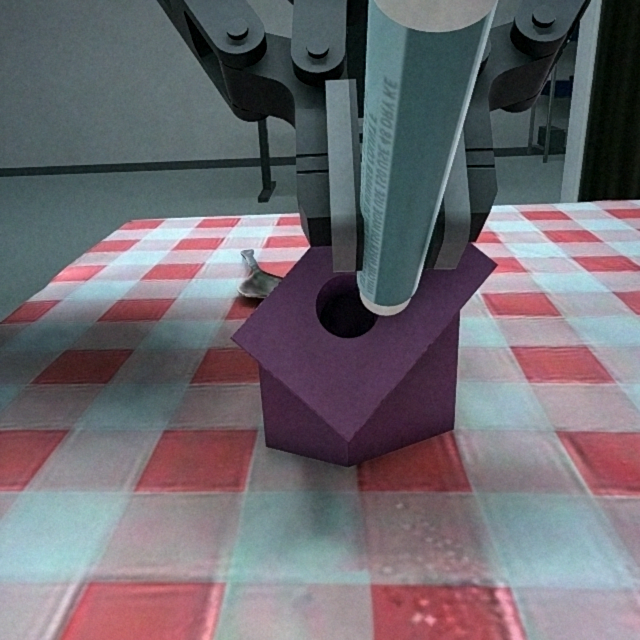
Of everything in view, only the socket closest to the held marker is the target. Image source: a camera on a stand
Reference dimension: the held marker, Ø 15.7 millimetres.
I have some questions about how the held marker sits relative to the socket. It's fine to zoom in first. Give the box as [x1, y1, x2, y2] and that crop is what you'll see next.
[240, 110, 500, 370]
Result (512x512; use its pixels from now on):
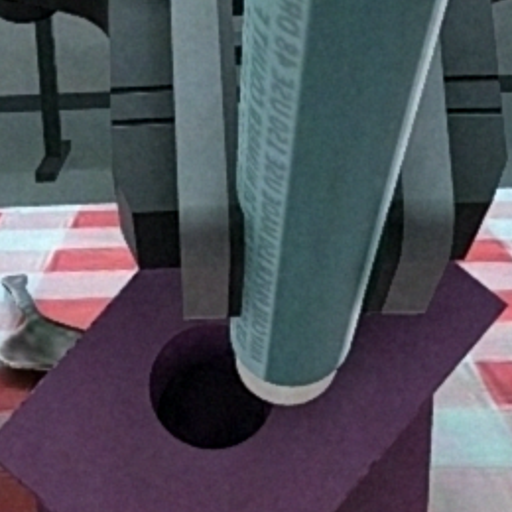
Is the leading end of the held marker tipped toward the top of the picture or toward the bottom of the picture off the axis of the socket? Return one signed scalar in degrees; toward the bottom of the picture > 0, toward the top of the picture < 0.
13
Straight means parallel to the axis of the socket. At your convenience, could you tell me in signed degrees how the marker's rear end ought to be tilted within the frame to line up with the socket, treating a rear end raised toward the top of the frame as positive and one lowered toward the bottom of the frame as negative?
-13°
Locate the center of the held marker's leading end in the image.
(286, 360)
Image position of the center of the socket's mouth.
(212, 386)
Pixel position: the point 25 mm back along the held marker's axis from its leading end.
(299, 278)
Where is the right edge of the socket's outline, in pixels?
(276, 385)
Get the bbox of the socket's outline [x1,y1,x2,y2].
[148, 323, 276, 449]
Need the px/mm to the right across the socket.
6.9
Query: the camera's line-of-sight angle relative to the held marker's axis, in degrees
23
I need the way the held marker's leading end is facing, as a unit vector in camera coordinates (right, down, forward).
[0.04, 0.35, 0.94]
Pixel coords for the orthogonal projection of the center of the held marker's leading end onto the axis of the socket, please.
(212, 378)
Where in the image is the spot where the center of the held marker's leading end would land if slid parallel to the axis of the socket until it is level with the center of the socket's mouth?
(282, 368)
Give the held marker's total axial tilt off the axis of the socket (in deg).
13
